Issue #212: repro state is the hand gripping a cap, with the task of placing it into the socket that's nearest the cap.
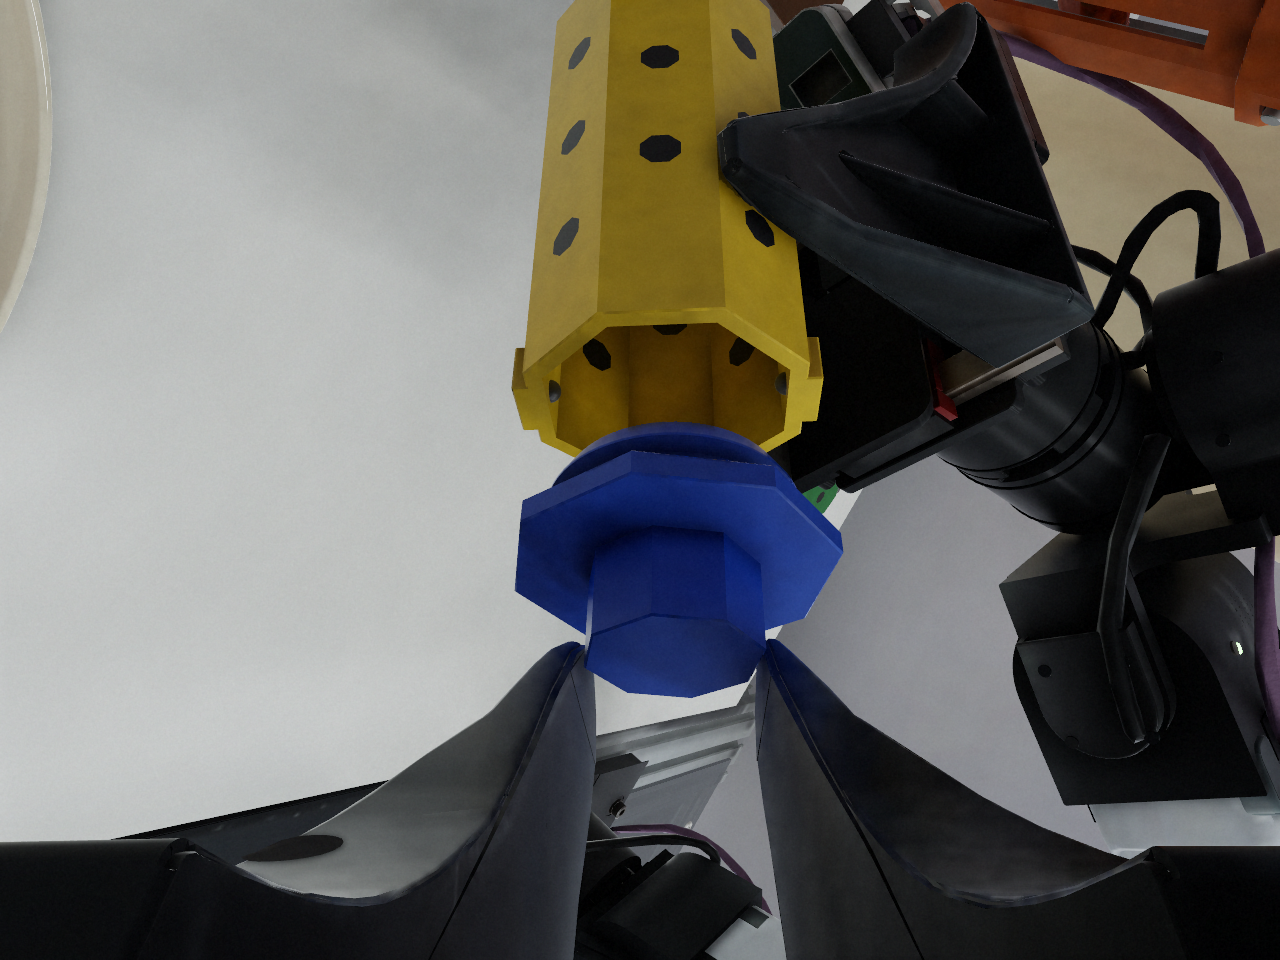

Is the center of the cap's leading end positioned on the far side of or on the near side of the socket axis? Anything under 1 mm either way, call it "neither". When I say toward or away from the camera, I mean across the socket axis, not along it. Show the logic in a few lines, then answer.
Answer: Leading end at (672, 492), socket at (666, 406)
Gap along the axis ≈ 17.6 mm
Pushed straight in, it lands at (671, 403)
Its miss has a component of 2.5 px to the near side
Scale that way ≈ 3.63 px/mm
Offset = 2.5 / 3.63 = 0.7 mm
Final answer: neither

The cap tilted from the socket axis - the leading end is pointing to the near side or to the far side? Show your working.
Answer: Leading end at (672, 492)
20 mm back along its center line: (673, 603)
If it were straight, that would be at (674, 608)
The difference has a component of 4.7 px to the near side
At about 2.97 px/mm, that's 4.7 / 2.97 = 1.6 mm
Its back end leans asin(1.6 / 20) = 5° that way, so its leading end points to the far side
Final answer: Far side

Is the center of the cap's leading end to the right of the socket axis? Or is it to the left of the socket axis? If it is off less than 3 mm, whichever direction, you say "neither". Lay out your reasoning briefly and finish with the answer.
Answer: Leading end at (672, 492), socket at (666, 406)
Gap along the axis ≈ 17.6 mm
Pushed straight in, it lands at (671, 403)
Its miss has a component of 4.8 px right
Scale that way ≈ 5.96 px/mm
Offset = 4.8 / 5.96 = 0.8 mm
Final answer: neither
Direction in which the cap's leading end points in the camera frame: [0.02, -0.79, 0.61]
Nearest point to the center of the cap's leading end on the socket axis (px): (667, 495)
